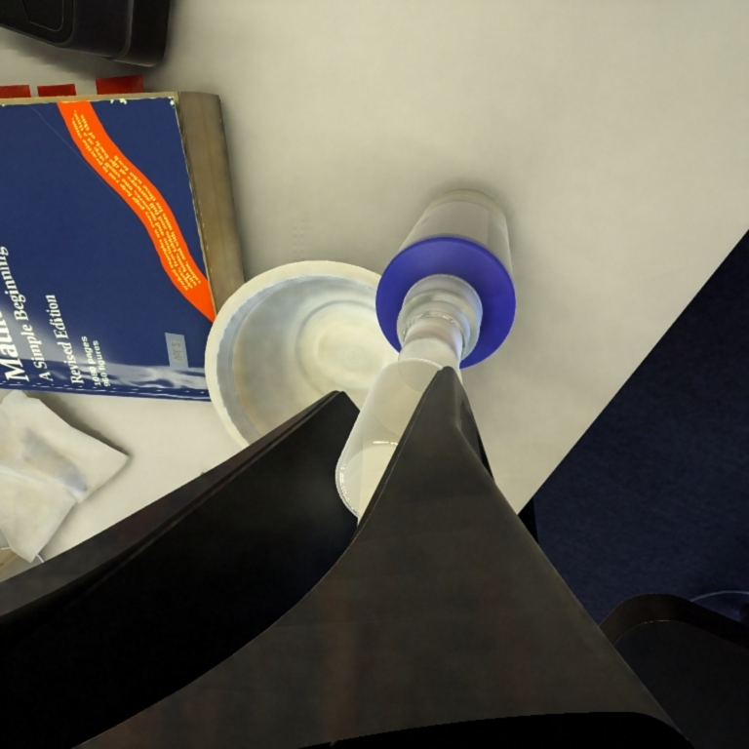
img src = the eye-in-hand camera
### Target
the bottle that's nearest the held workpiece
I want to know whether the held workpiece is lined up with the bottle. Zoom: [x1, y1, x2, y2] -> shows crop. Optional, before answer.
[310, 270, 520, 480]
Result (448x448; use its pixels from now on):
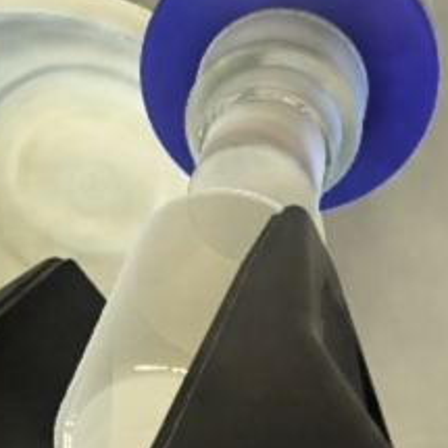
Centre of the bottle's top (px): (250, 207)
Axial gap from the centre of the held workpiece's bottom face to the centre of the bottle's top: 23.2 mm
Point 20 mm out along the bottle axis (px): (231, 280)
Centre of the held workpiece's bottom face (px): (226, 278)
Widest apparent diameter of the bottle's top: 134 px
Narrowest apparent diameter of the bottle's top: 119 px
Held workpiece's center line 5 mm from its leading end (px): (220, 300)

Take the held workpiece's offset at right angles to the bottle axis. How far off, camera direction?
1.9 mm too close to the camera.

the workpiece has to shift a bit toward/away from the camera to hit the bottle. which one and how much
away, 1.9 mm
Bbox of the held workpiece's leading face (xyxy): [128, 187, 327, 362]
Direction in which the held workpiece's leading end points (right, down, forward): [0.21, -0.43, 0.88]
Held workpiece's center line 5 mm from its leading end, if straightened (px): (220, 300)
